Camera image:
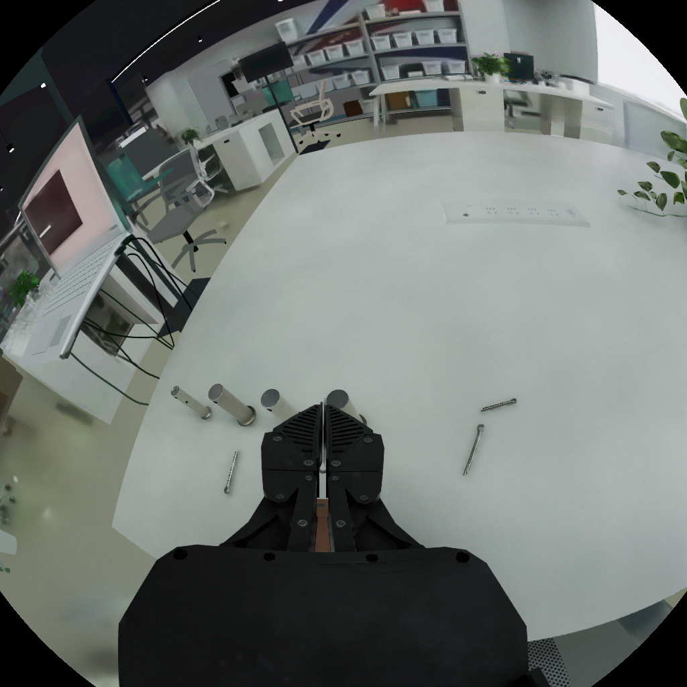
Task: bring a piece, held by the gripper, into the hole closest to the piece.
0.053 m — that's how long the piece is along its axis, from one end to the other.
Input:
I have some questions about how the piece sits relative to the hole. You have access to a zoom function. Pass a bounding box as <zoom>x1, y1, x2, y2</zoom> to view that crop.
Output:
<zoom>260, 410, 370, 520</zoom>
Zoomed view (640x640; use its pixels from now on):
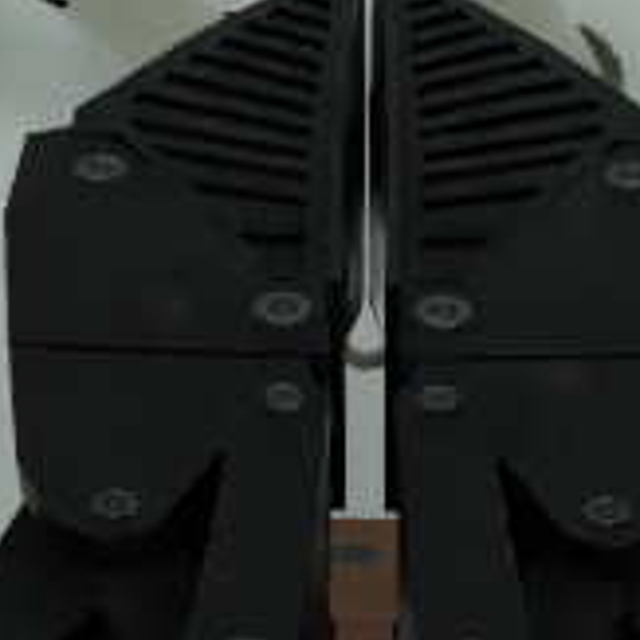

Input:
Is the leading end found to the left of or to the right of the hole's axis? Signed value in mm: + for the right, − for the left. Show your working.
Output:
Leading end at [366, 369], hole at [342, 553]
Gap along the axis ≈ 24.8 mm
Pushed straight in, it lands at [366, 555]
Its miss has a component of 23.6 px to the right
Scale that way ≈ 8.27 px/mm
Offset = 23.6 / 8.27 = 2.9 mm
So: 2.9

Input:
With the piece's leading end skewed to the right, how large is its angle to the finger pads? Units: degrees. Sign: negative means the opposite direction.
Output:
0
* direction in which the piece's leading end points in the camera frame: [-0.01, 0.98, -0.18]
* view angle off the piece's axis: 75°
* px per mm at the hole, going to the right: 8.3
